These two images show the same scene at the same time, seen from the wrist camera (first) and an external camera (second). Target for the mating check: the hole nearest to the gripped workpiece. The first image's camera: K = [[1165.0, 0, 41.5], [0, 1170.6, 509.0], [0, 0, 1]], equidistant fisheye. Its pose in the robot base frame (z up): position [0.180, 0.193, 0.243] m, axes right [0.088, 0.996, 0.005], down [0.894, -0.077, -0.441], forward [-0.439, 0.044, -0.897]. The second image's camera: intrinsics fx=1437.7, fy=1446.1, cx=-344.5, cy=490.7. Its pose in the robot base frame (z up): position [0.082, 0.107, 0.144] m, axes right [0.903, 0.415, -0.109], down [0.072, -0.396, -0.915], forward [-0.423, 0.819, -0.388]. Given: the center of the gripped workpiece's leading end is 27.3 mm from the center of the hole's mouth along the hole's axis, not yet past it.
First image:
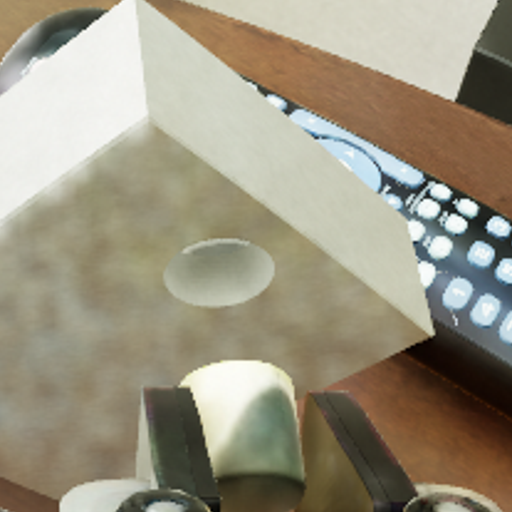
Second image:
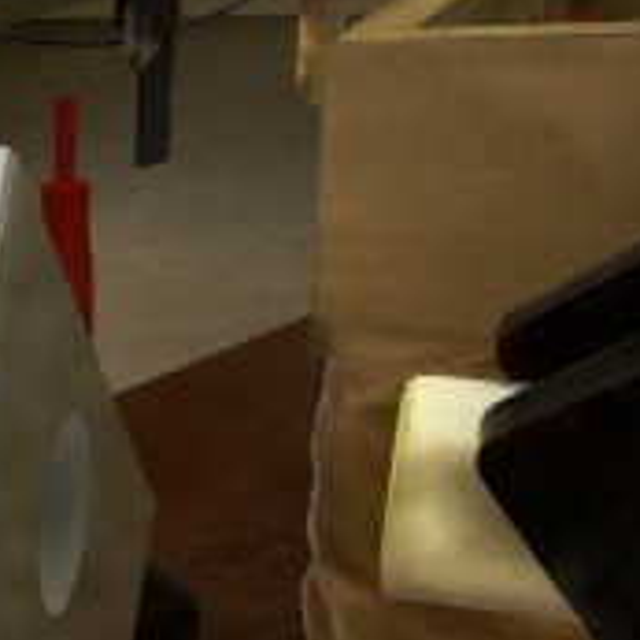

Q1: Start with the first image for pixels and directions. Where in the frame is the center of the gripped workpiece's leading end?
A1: [233, 387]
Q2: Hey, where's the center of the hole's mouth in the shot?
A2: [219, 274]
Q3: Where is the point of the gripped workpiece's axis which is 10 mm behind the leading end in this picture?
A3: [239, 444]
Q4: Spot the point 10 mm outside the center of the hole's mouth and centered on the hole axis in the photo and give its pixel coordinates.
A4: [225, 321]
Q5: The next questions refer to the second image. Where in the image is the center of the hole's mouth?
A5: [66, 514]
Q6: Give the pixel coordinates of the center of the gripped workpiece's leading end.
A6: [390, 484]
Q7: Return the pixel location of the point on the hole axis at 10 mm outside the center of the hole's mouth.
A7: [175, 526]
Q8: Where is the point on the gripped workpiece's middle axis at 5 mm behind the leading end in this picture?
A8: [458, 492]
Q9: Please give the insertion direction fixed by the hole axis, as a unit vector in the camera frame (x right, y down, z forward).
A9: [-0.87, -0.10, 0.48]
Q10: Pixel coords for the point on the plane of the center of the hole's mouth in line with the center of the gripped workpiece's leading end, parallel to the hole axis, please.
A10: [62, 456]
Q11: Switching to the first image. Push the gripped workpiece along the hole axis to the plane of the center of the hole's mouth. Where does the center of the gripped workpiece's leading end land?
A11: [216, 250]
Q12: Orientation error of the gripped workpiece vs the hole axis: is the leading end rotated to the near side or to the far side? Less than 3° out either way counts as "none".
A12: none
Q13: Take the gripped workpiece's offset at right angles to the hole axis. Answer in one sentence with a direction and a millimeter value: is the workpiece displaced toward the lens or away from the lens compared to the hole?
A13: It is displaced 6.7 mm toward the lens.
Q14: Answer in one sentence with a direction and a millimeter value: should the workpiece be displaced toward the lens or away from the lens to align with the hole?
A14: It should be displaced 6.7 mm away from the lens.
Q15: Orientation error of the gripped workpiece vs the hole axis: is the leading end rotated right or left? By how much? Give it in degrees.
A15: 0.1° right
